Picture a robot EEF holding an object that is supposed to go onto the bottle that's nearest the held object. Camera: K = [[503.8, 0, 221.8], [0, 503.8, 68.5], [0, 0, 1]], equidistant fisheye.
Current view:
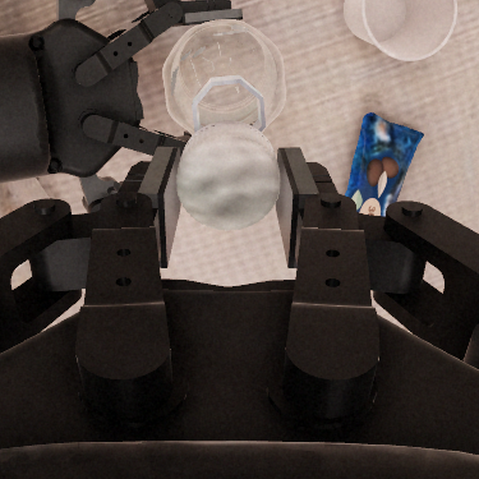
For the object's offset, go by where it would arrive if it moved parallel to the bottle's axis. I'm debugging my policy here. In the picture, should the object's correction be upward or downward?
Upward
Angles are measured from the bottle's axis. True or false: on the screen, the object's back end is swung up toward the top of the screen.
False
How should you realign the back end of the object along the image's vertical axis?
Tilt it up
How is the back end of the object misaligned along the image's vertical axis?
Tilted down
